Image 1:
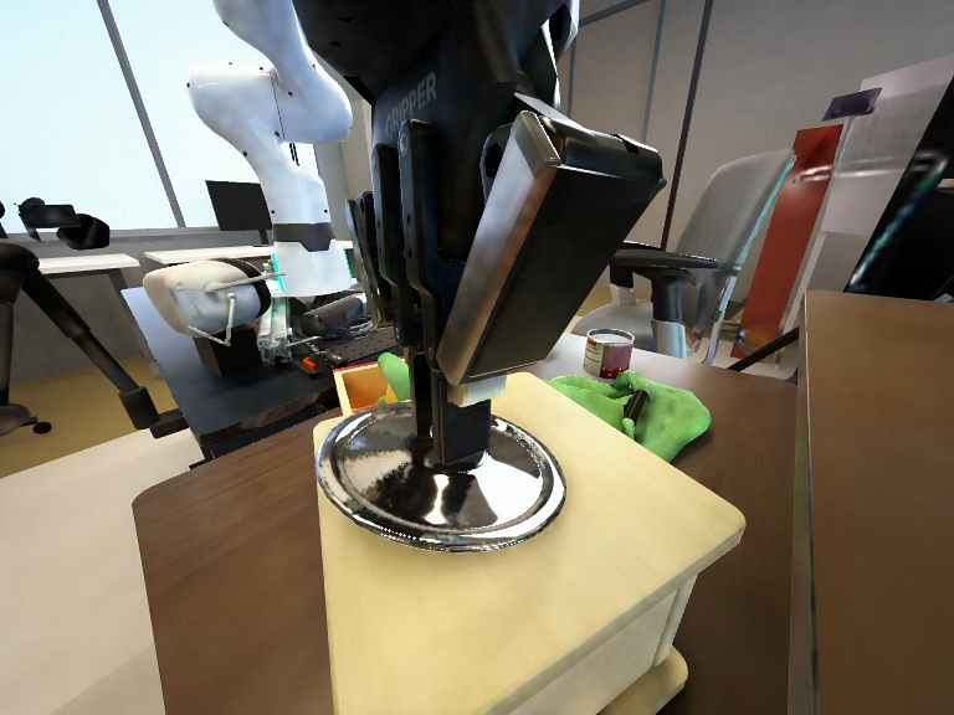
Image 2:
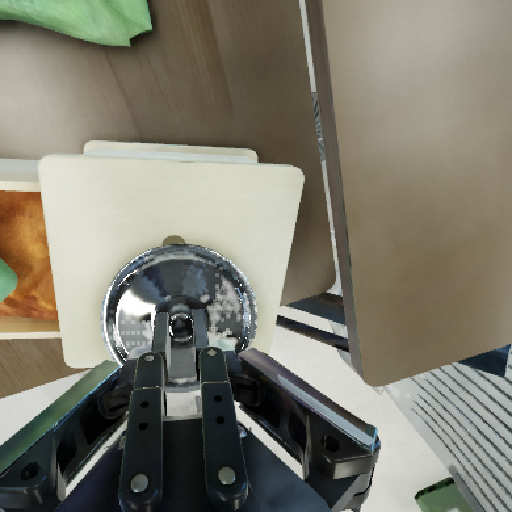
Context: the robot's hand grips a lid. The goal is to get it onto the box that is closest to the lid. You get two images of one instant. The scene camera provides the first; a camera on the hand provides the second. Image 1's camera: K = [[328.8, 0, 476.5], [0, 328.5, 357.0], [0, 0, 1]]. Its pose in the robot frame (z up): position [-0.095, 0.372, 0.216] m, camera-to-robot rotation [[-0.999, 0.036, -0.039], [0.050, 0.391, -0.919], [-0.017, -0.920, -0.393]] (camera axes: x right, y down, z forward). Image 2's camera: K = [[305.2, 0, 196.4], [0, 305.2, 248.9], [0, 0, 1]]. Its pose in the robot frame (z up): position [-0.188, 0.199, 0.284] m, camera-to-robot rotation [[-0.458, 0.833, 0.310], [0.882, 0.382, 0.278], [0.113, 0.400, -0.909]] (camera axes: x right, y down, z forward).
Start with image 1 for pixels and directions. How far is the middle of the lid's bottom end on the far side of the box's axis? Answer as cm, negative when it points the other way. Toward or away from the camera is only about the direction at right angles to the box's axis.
-1.3
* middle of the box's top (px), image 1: x=488, y=460
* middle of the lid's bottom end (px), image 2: x=180, y=320
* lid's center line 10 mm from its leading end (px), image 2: x=181, y=326
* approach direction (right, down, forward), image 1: [0.02, 0.92, 0.39]
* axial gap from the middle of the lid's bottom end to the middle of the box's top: 1.5 cm
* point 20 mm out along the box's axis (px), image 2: x=175, y=295
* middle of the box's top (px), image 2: x=174, y=278
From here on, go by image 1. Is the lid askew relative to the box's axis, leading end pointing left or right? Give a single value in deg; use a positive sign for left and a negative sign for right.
12
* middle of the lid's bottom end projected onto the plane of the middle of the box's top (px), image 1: x=448, y=482
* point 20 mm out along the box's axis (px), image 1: x=488, y=425
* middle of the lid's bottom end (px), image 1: x=446, y=455
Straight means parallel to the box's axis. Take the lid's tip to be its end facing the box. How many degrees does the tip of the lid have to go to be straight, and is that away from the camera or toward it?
8°, away from the camera
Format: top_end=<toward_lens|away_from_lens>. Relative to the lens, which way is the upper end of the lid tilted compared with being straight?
top_end=away_from_lens
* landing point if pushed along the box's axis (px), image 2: x=179, y=307
